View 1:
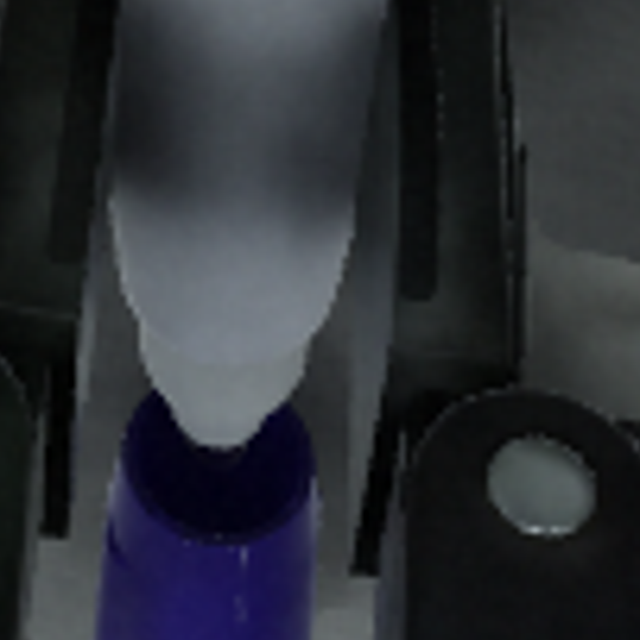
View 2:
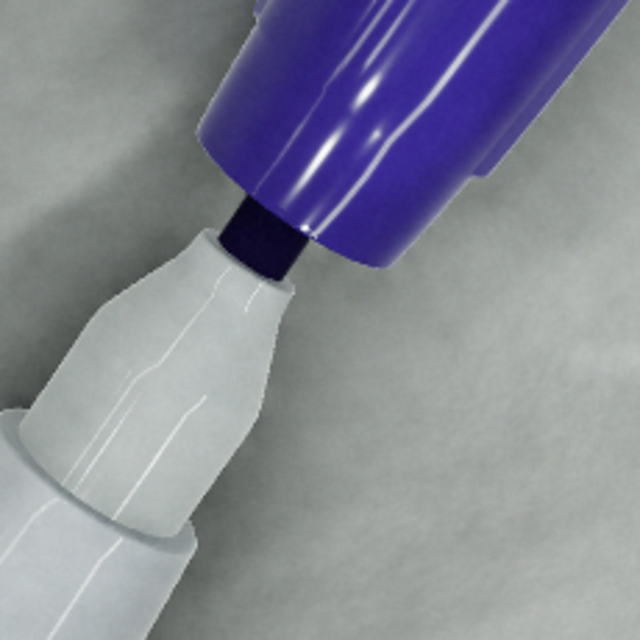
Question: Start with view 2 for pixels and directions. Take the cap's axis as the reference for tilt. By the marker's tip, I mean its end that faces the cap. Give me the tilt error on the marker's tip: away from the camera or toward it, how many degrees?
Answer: Away from the camera, 2°
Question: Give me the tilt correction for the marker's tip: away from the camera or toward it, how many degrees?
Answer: Toward the camera, 2°
